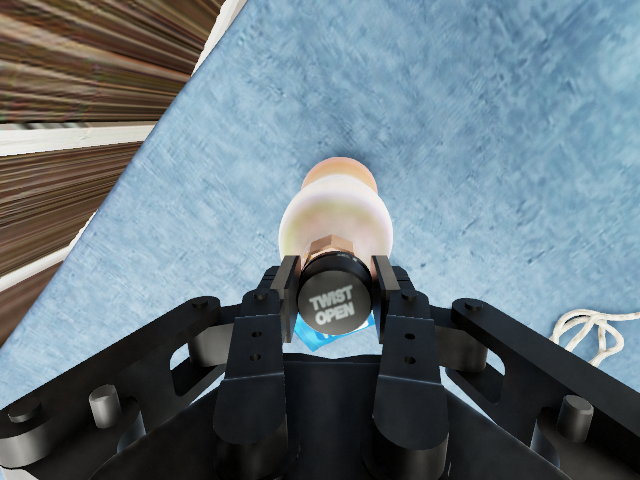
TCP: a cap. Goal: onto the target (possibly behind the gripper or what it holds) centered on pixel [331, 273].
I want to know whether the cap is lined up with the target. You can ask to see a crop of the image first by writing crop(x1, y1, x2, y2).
crop(260, 210, 390, 340)
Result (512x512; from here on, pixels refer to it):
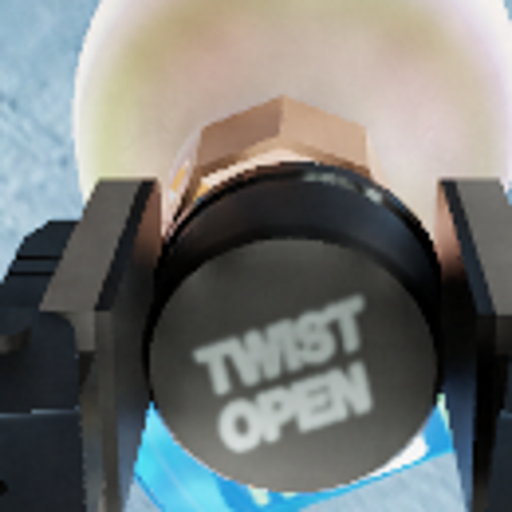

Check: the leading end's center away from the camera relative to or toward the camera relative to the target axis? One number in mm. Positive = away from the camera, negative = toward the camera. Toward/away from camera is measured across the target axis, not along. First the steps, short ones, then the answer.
Leading end at (298, 296), target at (282, 248)
Gap along the axis ≈ 2.0 mm
Pushed straight on, it lands at (298, 288)
Its miss has a component of 39.0 px away from the camera
Scale that way ≈ 7.94 px/mm
Offset = 39.0 / 7.94 = 4.9 mm
Answer: 4.9

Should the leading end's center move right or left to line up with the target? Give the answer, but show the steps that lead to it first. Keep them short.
Leading end at (298, 296), target at (282, 248)
Gap along the axis ≈ 2.0 mm
Pushed straight on, it lands at (298, 288)
Its miss has a component of 17.7 px right
Scale that way ≈ 8.78 px/mm
Offset = 17.7 / 8.78 = 2.0 mm
Answer: left
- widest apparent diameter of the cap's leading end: 291 px
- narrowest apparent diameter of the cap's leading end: 261 px
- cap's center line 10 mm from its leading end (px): (297, 338)
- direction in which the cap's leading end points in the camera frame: [0.06, -0.32, 0.95]
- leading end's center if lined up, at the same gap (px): (281, 256)
